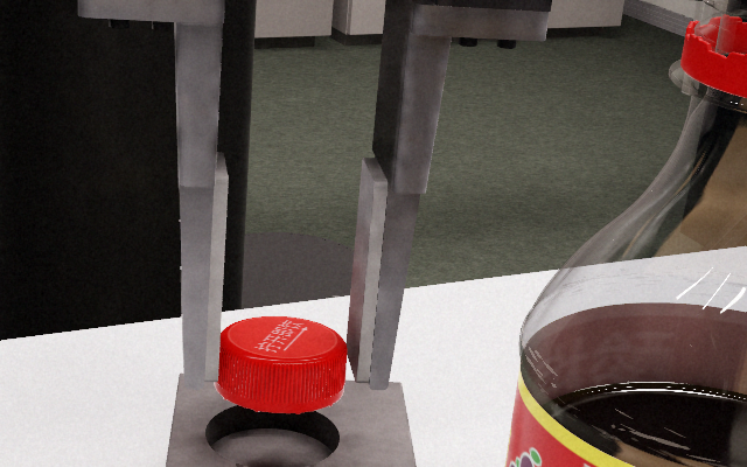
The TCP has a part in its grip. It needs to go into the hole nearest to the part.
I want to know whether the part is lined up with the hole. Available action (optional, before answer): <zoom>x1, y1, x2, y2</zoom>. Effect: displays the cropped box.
<zoom>140, 227, 380, 467</zoom>
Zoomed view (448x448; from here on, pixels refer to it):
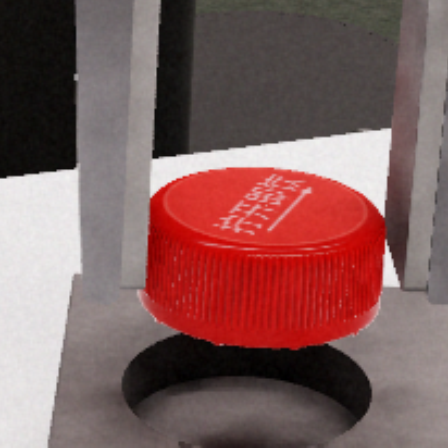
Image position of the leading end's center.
(259, 299)
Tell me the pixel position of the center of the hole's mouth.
(247, 386)
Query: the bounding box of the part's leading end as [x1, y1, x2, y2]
[137, 252, 379, 352]
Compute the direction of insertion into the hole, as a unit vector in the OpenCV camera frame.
[-0.08, 0.93, 0.36]
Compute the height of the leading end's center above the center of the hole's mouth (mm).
14.6 mm
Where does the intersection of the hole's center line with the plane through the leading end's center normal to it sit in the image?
(253, 283)
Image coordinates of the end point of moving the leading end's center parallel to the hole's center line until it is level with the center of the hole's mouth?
(252, 403)
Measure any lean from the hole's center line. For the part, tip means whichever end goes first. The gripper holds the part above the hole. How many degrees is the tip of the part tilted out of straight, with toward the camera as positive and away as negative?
+4°
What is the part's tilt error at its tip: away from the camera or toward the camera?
The tip is off by 4° toward the camera.
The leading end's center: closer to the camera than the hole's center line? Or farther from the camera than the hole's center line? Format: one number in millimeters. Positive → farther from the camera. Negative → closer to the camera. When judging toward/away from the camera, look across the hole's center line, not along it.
-4.1
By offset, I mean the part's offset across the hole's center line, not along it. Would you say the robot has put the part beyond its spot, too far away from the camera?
No
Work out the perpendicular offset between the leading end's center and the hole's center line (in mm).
4.2 mm
